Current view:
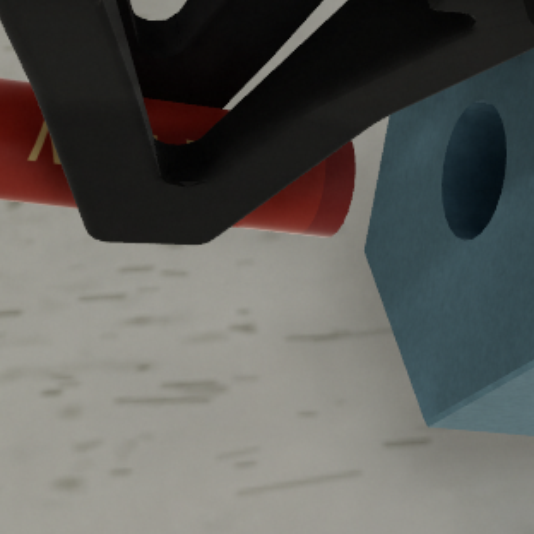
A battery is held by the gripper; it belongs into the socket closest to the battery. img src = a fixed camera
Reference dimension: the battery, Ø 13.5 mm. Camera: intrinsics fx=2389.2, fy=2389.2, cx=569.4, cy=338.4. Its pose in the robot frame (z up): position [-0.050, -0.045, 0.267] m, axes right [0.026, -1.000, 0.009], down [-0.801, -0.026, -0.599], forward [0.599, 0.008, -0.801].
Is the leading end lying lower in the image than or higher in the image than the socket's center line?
lower
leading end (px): (341, 182)
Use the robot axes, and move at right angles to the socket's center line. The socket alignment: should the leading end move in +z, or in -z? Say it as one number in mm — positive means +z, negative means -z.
3.7
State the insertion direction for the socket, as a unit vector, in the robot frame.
[0.24, -0.87, -0.44]
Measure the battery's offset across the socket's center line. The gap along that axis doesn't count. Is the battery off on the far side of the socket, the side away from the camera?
Yes
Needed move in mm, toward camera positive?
2.0 mm
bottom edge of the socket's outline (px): (463, 240)
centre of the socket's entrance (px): (473, 170)
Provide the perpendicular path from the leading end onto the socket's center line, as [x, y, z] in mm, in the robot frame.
[1.7, -1.4, 3.7]
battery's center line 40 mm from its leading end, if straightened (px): (15, 137)
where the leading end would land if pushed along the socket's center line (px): (462, 199)
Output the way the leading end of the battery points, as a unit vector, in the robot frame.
[0.24, -0.87, -0.43]
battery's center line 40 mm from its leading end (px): (15, 140)
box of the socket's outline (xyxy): [441, 99, 506, 240]
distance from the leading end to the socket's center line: 4.3 mm
